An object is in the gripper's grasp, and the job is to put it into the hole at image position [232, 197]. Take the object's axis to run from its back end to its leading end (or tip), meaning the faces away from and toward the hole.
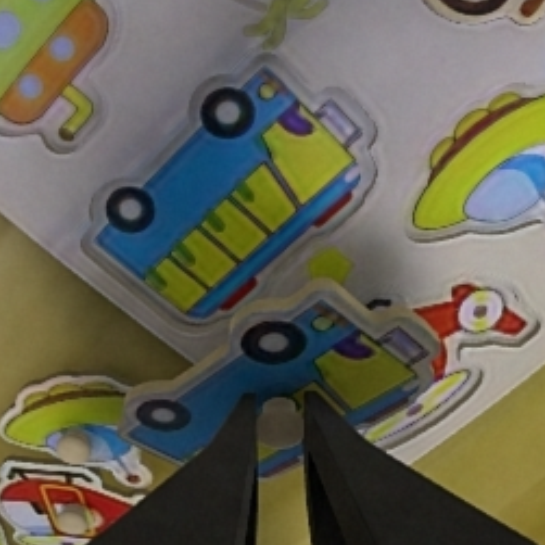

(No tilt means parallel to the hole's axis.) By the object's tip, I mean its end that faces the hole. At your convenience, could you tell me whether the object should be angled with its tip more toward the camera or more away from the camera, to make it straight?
Away

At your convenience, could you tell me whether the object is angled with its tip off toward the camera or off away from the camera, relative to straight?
Toward

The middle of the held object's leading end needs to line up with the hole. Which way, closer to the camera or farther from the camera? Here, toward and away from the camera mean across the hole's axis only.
Closer

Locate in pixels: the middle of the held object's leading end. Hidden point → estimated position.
x=276, y=393

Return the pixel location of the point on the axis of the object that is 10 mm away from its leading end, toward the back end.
x=278, y=427

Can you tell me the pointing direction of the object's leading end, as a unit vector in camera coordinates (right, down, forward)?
[-0.04, -0.69, 0.73]

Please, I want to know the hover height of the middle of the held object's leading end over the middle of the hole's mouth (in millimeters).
32

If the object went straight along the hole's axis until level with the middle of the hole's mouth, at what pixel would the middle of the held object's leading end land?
x=269, y=325
